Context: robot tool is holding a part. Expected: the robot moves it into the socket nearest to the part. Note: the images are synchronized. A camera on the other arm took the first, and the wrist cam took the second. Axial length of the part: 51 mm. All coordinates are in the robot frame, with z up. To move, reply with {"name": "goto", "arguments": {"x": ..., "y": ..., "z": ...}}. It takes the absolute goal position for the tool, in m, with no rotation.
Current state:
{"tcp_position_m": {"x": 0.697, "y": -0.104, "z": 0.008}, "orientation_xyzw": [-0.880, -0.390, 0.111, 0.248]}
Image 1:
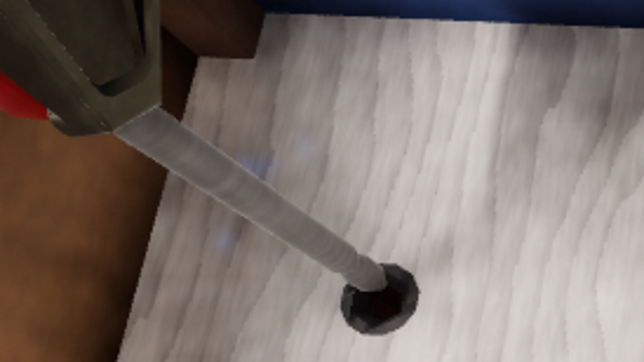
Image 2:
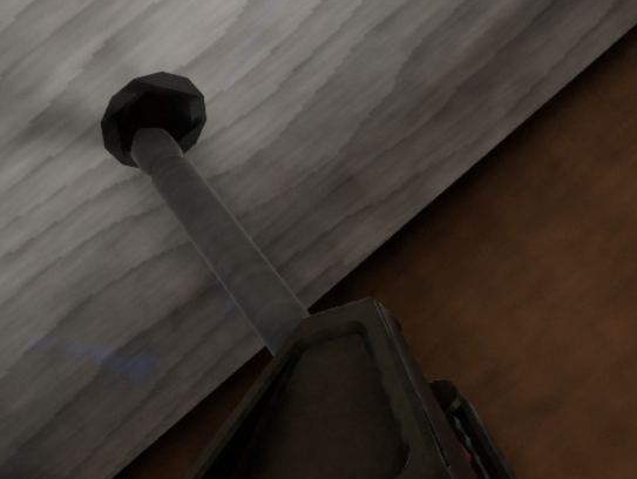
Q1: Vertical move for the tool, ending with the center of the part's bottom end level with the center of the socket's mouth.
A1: {"name": "goto", "arguments": {"x": 0.697, "y": -0.104, "z": 0.007}}
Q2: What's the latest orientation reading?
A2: [-0.880, -0.390, 0.111, 0.248]
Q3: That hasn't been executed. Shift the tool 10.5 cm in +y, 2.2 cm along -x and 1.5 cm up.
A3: {"name": "goto", "arguments": {"x": 0.675, "y": 0.001, "z": 0.023}}
